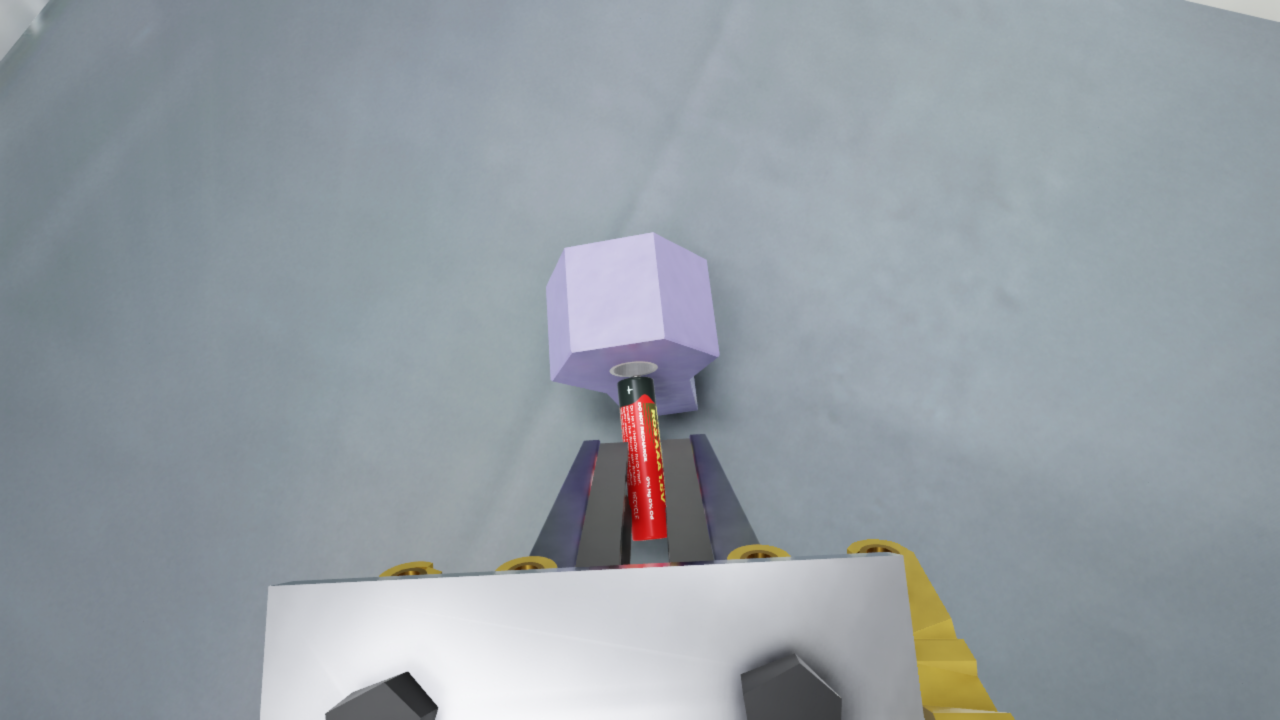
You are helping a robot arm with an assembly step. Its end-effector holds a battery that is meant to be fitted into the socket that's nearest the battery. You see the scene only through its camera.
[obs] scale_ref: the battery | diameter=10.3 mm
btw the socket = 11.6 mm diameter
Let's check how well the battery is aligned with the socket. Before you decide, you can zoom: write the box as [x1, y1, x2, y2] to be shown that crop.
[510, 290, 720, 500]
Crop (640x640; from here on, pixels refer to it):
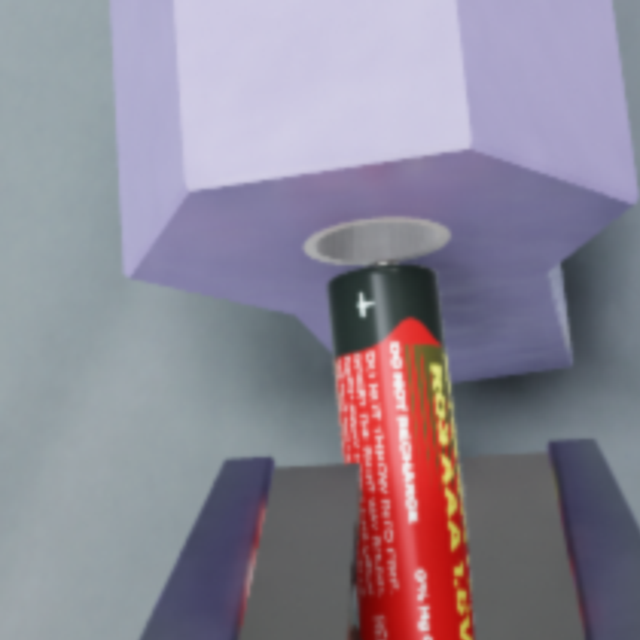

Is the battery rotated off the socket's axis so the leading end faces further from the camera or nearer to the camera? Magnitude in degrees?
5 deg nearer

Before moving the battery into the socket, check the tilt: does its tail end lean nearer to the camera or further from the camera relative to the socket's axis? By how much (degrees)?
5 deg further

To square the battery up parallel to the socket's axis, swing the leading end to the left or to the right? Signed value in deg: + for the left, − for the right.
-1

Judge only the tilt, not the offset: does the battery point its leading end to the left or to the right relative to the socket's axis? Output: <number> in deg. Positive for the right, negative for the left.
-1

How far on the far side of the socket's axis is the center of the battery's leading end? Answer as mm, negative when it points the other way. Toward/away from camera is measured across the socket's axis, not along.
-0.4
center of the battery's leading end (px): (380, 265)
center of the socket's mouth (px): (377, 242)
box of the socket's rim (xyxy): [314, 221, 438, 261]
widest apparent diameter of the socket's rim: 124 px
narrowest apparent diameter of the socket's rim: 39 px
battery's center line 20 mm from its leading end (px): (403, 481)
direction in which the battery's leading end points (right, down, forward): [-0.10, -0.97, 0.24]
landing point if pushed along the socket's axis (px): (378, 240)
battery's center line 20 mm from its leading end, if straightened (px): (400, 479)
